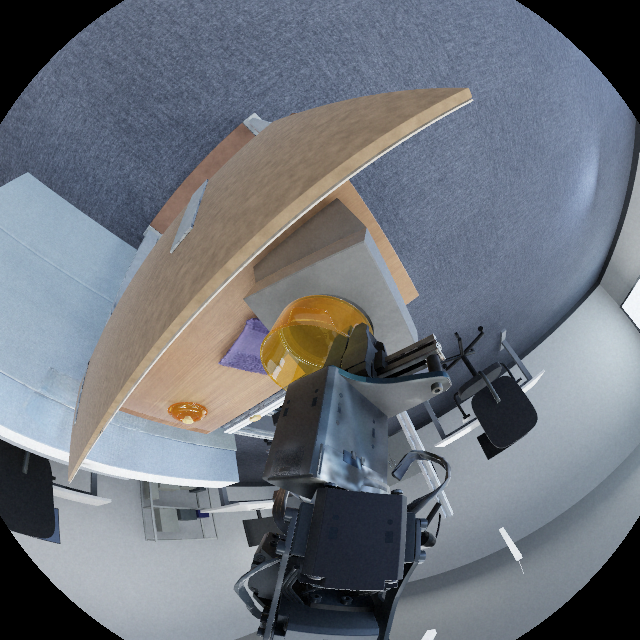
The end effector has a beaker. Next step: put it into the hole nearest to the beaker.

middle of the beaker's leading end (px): (325, 335)
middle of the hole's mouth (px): (330, 331)
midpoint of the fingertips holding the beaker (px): (359, 334)
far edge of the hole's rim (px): (322, 358)
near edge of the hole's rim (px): (340, 296)
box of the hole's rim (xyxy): [288, 294, 373, 360]
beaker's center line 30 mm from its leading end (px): (317, 360)
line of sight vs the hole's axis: 42.6 degrees
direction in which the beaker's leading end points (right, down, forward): [0.21, -0.59, 0.78]
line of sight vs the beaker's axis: 41.9 degrees
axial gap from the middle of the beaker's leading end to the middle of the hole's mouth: 27 mm
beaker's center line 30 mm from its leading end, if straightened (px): (316, 361)
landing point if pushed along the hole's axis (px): (330, 315)
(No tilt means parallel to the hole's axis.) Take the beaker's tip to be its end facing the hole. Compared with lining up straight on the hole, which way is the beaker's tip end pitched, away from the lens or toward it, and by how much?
Away from the lens, 1.9°
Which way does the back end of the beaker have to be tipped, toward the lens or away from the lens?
Away from the lens
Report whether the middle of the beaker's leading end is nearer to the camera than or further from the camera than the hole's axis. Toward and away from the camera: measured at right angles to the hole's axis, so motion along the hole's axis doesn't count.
nearer
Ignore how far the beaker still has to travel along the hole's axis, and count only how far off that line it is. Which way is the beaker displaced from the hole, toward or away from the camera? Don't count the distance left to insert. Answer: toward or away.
toward
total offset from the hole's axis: 19 mm
